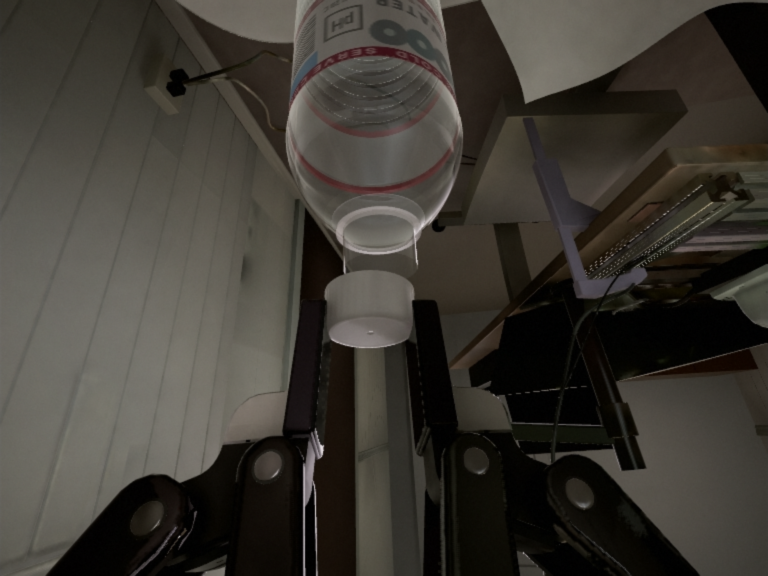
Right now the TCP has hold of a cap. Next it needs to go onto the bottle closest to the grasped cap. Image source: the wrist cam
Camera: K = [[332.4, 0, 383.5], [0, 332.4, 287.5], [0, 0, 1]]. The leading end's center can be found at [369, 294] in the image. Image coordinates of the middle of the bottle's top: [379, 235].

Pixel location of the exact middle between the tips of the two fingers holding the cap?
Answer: [369, 318]

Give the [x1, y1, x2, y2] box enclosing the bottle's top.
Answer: [335, 209, 422, 255]

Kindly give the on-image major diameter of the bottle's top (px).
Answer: 87 px

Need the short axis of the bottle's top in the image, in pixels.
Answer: 46 px

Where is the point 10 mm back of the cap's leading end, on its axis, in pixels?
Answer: [370, 324]

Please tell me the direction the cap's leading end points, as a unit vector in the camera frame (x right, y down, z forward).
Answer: [-0.04, -0.87, 0.50]

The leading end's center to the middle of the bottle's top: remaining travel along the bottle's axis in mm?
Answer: 21.2 mm

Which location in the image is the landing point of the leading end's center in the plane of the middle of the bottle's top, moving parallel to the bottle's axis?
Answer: [368, 235]

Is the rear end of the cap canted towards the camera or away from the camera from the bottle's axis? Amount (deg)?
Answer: Towards, 8°

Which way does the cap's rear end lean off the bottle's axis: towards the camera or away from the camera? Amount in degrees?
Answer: Towards, 8°

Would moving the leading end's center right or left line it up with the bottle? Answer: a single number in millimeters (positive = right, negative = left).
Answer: 3.6

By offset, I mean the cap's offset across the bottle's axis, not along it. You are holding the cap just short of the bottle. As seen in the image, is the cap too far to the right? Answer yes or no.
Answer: No

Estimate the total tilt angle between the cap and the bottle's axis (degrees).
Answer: 8°
